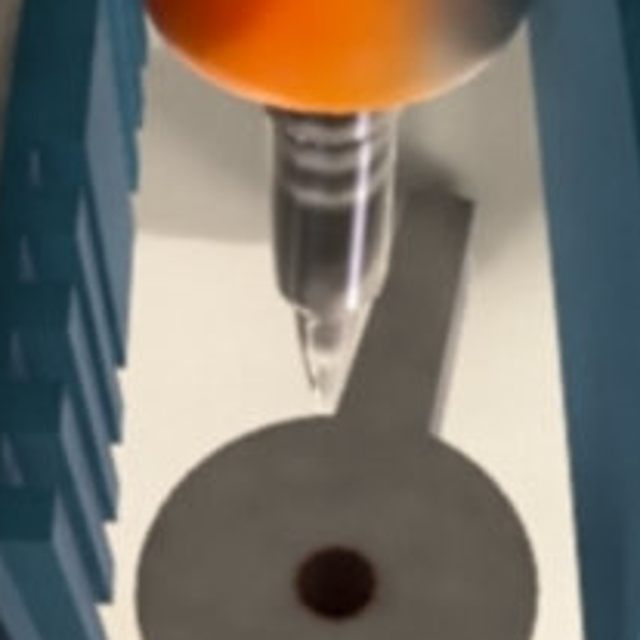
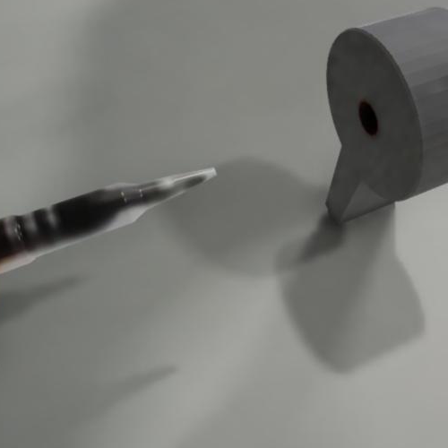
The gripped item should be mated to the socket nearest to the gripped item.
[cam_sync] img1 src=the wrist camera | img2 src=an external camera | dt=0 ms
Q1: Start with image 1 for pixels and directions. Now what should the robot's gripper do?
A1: Swing the gripped item's back end 3 deg to the near side, pivoting on its leading end. Then push it straight in.
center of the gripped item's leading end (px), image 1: [325, 403]
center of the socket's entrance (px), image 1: [336, 583]
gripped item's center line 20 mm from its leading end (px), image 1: [329, 245]
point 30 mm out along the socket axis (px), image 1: [331, 433]
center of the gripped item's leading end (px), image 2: [214, 171]
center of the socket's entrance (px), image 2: [368, 118]
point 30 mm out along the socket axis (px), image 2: [238, 162]
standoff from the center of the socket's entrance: 35.0 mm
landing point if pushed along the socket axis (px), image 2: [369, 119]
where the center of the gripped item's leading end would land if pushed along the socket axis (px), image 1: [332, 584]
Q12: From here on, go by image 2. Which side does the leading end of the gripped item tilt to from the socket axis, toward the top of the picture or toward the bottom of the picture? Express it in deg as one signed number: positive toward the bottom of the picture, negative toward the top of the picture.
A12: 0
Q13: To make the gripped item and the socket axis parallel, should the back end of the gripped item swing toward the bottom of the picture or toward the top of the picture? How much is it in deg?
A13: 0 deg
